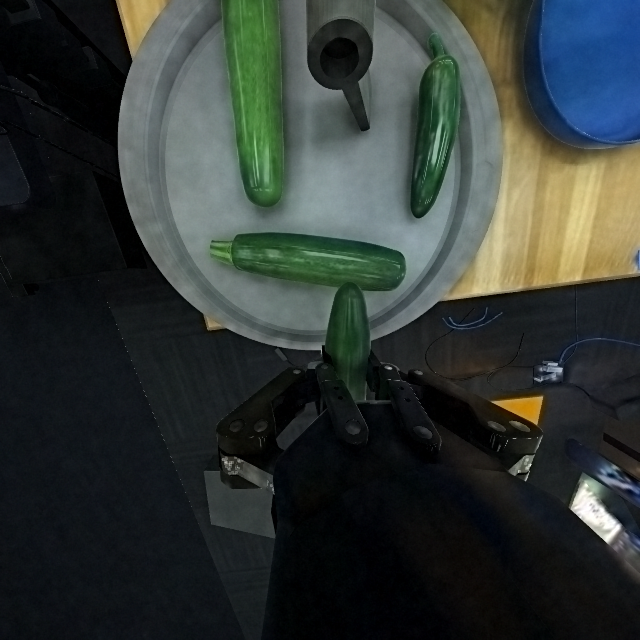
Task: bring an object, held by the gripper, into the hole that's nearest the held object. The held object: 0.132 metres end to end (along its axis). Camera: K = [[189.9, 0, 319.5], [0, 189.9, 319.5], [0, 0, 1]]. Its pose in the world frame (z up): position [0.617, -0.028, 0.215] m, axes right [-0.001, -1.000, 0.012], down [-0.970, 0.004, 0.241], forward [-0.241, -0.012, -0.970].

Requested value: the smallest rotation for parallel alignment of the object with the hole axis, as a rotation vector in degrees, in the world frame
[0, 0, 0]
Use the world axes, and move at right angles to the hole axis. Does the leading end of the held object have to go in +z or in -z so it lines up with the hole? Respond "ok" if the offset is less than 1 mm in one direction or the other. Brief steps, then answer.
Move right ≈ -11.3 mm, along [0.00, -0.99, 0.13]
Move away from the camera ≈ 2.6 mm, along [0.00, -0.13, -0.99]
z: -11.3 × 0.13 + 2.6 × -0.99 = -4.0 mm
Answer: -z
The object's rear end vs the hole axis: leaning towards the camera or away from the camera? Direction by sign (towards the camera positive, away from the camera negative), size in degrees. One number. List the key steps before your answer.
If it were straight, the object would be seen about 93° from end-on
It's seen about 93° from end-on
Its rear end leans 93 - 93 = 0°
Answer: 0
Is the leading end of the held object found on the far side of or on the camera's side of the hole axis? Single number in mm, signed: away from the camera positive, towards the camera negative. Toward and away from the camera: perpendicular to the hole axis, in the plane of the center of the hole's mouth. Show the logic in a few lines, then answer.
Leading end at [350, 281], hole at [339, 60]
Gap along the axis ≈ 133.5 mm
Pushed straight in, it lands at [358, 52]
Its miss has a component of 4.8 px towards the camera
Scale that way ≈ 1.81 px/mm
Offset = 4.8 / 1.81 = 2.7 mm
Answer: -2.7
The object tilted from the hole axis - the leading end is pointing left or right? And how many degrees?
0°
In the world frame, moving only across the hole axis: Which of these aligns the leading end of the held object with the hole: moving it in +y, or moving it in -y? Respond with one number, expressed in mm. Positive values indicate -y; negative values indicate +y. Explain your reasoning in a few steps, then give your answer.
Move right ≈ -11.3 mm, along [0.00, -0.99, 0.13]
Move away from the camera ≈ 2.6 mm, along [0.00, -0.13, -0.99]
y: -11.3 × -0.99 + 2.6 × -0.13 = 10.8 mm
Answer: -10.8
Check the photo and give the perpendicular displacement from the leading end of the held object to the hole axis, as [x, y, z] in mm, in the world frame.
[0.0, 10.9, -4.1]
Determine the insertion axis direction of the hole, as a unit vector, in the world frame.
[1.00, 0.00, 0.00]
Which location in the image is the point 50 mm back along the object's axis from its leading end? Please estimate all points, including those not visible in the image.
[348, 342]
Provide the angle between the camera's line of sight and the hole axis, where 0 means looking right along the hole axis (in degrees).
50°
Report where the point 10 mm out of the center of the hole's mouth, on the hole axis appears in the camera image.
[339, 80]
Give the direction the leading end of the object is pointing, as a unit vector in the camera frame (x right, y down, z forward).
[-0.01, -0.97, -0.25]
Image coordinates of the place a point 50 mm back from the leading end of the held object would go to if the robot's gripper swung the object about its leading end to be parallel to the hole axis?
[347, 343]
